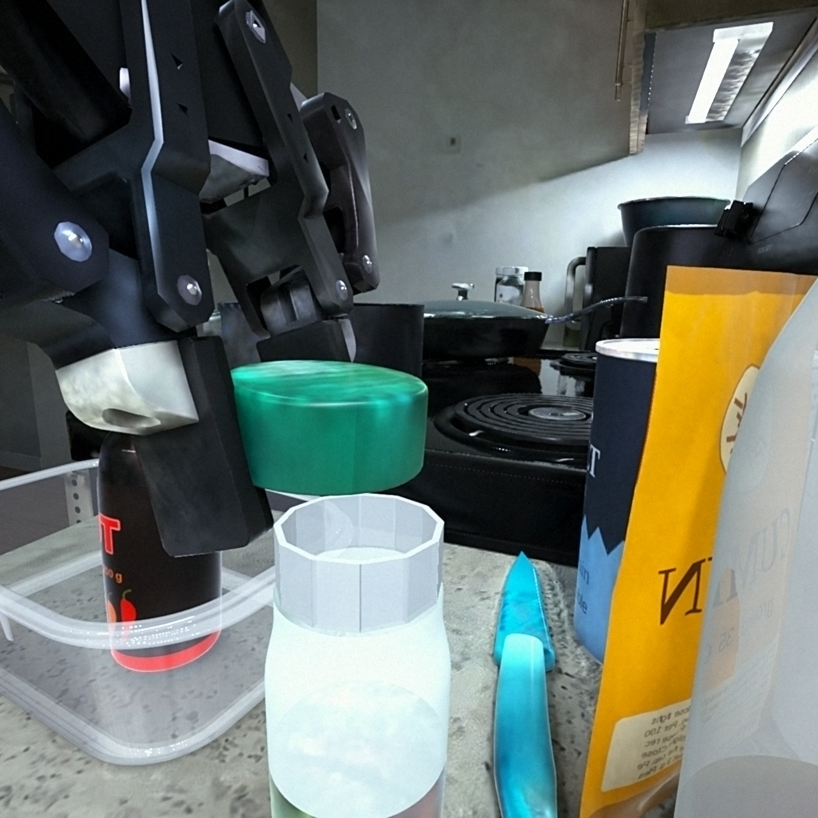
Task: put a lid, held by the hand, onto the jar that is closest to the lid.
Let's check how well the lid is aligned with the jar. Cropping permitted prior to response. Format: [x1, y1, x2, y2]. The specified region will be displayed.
[90, 260, 470, 640]
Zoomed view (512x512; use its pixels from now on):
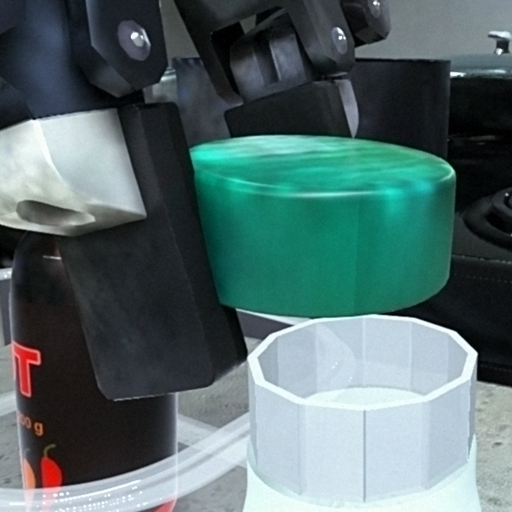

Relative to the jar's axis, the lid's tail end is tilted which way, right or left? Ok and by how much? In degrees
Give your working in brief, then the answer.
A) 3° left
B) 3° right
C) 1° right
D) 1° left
Bottom at [316, 267]
10 mm back along its center line: [319, 206]
If it were straight, that would be at [315, 205]
The difference has a component of 3.8 px right
At about 6.55 px/mm, that's 3.8 / 6.55 = 0.6 mm
Its tail end leans asin(0.6 / 10) = 3° that way, so its bottom points left
Final answer: B

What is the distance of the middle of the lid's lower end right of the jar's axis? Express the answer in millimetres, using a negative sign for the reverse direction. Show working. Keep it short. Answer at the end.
Bottom at [316, 267], jar at [364, 355]
Gap along the axis ≈ 13.9 mm
Pushed straight on, it lands at [317, 350]
Its miss has a component of 46.7 px left
Scale that way ≈ 6.28 px/mm
Offset = 46.7 / 6.28 = 7.4 mm
Final answer: -7.4

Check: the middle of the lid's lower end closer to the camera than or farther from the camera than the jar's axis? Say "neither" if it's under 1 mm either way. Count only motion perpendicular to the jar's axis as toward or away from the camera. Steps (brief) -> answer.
Bottom at [316, 267], jar at [364, 355]
Gap along the axis ≈ 13.9 mm
Pushed straight on, it lands at [317, 350]
Its miss has a component of 6.4 px farther from the camera
Scale that way ≈ 2.56 px/mm
Offset = 6.4 / 2.56 = 2.5 mm
Final answer: farther

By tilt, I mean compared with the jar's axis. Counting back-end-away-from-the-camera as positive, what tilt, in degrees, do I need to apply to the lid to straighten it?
2 degrees

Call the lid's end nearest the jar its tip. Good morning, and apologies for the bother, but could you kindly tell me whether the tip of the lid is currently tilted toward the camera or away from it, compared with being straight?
Away

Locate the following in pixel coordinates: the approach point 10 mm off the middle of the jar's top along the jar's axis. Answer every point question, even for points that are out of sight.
[364, 295]

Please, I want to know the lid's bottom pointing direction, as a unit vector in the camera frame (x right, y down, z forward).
[-0.08, 0.97, 0.23]
